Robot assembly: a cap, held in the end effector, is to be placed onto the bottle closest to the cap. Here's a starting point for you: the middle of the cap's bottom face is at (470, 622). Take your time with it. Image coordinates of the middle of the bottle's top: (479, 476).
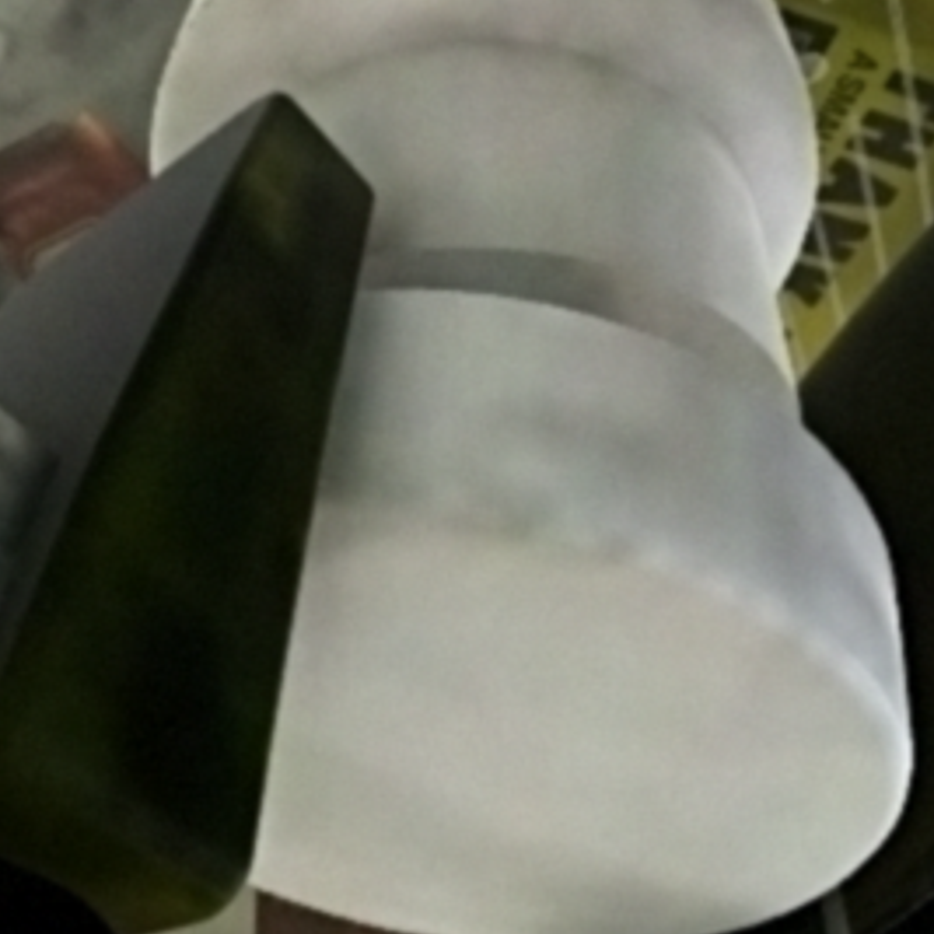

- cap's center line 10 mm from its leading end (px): (437, 778)
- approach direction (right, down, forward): [0.06, -0.81, 0.58]
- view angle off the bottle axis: 58°
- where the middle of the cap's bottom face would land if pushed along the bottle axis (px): (475, 459)
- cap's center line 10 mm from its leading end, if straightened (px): (463, 793)
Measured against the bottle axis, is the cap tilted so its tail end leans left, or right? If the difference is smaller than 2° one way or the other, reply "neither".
left
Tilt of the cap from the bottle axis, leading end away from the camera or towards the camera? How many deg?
away, 10°
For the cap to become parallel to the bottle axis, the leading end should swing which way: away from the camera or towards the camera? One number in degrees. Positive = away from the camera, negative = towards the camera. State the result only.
-10
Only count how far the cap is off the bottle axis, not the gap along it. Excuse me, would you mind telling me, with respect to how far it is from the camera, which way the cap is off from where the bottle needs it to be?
Too near the camera
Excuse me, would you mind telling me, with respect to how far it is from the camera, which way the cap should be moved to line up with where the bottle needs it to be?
Farther from the camera
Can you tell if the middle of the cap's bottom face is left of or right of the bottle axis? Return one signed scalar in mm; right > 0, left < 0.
-0.3
